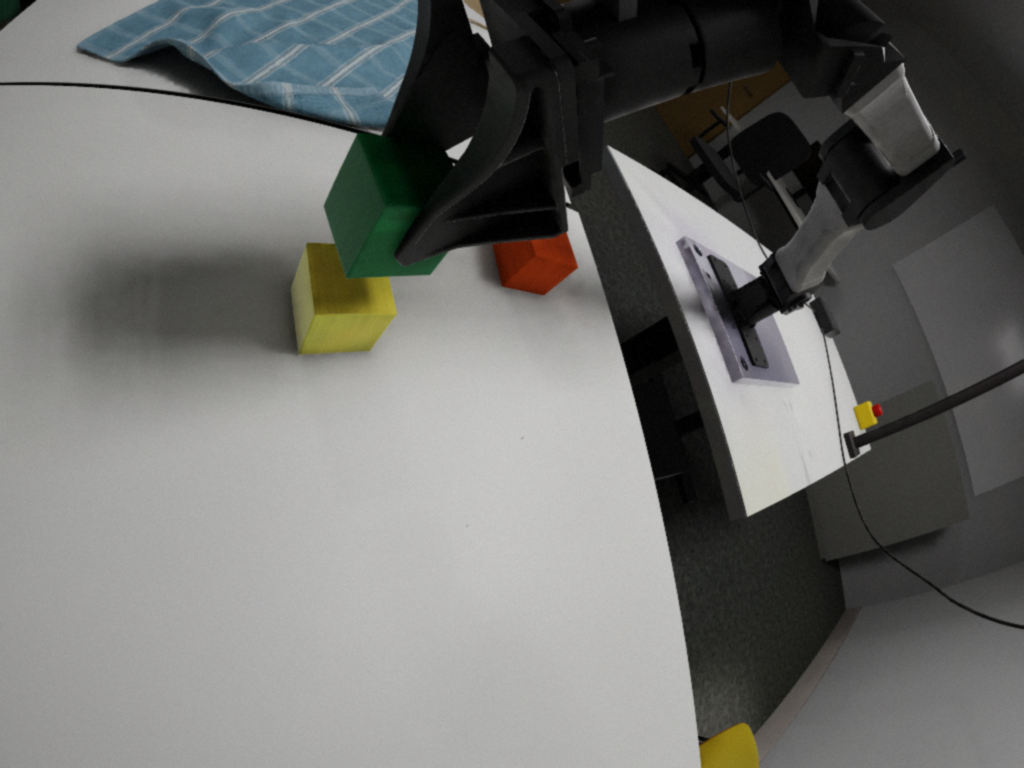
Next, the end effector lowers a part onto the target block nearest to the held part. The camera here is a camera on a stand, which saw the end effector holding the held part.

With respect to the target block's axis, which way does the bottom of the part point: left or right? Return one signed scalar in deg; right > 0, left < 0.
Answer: 0
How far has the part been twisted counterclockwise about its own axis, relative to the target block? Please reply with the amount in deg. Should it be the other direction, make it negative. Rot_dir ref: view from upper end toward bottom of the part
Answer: 7
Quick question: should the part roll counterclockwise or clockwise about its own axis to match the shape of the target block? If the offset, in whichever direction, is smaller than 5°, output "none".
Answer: clockwise
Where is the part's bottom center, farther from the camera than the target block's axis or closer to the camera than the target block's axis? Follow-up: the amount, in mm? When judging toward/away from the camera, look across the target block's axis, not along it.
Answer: farther, 2.7 mm
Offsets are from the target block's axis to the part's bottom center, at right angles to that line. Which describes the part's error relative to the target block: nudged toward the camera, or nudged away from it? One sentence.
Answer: It's nudged away from the camera.
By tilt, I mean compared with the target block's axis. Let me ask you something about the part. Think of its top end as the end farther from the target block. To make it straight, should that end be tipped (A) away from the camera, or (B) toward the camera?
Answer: B
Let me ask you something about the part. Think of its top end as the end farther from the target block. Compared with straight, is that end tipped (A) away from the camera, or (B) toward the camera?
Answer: A
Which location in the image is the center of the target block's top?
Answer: [351, 277]
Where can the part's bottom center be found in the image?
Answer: [376, 240]
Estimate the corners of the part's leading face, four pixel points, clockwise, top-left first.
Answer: [322, 205], [401, 209], [430, 276], [345, 279]
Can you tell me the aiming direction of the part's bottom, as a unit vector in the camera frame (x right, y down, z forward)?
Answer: [-0.58, 0.43, 0.69]
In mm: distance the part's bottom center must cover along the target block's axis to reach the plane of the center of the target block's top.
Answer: 33.8 mm
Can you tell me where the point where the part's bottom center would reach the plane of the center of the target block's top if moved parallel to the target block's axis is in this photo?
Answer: [356, 275]
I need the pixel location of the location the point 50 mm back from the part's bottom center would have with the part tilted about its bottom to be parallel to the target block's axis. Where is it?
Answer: [416, 174]
